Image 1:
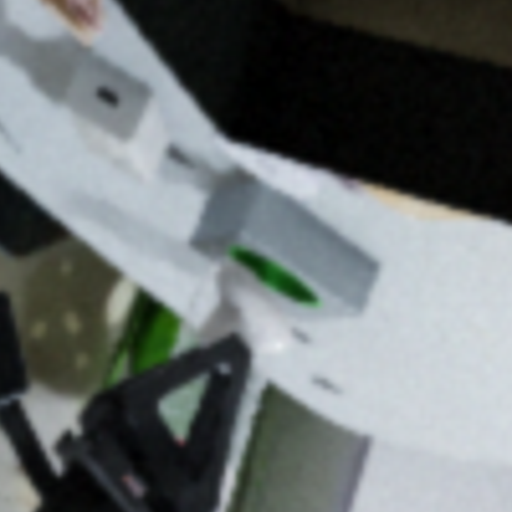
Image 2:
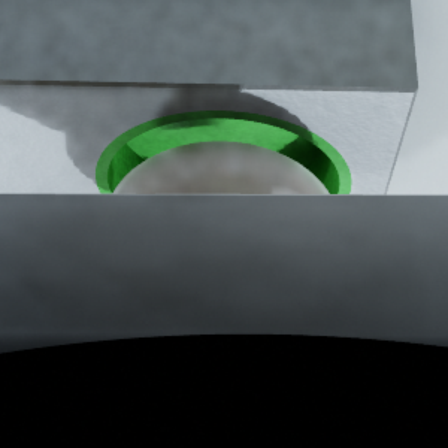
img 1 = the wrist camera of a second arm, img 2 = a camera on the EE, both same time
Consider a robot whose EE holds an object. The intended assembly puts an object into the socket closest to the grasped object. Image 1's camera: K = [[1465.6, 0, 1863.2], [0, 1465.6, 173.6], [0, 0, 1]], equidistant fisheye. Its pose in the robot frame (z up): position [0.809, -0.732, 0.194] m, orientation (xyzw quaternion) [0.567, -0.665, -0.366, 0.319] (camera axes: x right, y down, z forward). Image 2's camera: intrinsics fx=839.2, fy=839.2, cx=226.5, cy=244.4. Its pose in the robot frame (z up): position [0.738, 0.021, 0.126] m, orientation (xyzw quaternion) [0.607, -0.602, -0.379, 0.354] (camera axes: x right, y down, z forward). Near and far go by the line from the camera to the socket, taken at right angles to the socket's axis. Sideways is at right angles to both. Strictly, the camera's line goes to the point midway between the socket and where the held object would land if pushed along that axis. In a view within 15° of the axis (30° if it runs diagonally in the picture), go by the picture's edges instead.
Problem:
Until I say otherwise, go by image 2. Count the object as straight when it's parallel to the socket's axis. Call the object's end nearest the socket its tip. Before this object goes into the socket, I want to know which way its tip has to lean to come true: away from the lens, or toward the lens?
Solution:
Toward the lens
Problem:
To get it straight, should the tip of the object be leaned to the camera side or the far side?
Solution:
Lean it 19° to the camera side.
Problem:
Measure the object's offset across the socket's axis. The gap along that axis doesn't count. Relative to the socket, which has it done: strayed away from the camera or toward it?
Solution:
toward
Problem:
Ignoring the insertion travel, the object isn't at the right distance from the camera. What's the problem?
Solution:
It's too close to the camera.
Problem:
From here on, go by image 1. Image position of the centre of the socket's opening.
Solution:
(274, 277)
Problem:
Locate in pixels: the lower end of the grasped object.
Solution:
(259, 300)
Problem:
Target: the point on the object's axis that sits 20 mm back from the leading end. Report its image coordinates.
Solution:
(235, 330)
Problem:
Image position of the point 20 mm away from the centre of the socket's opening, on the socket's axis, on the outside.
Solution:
(259, 316)
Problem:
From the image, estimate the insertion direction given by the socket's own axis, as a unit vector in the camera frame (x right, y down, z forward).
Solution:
[-0.01, -0.85, 0.53]
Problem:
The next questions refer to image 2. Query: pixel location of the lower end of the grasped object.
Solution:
(222, 234)
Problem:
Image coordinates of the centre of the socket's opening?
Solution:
(223, 187)
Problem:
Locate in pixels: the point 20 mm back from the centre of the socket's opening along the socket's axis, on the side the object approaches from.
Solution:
(219, 267)
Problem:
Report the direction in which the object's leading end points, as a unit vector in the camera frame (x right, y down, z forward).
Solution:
[0.03, -0.69, 0.72]
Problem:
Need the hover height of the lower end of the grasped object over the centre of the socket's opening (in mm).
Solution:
13.6 mm
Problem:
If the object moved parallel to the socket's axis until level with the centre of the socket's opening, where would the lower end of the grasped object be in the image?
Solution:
(224, 179)
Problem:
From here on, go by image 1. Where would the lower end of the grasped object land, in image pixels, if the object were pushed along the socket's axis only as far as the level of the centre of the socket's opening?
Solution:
(269, 273)
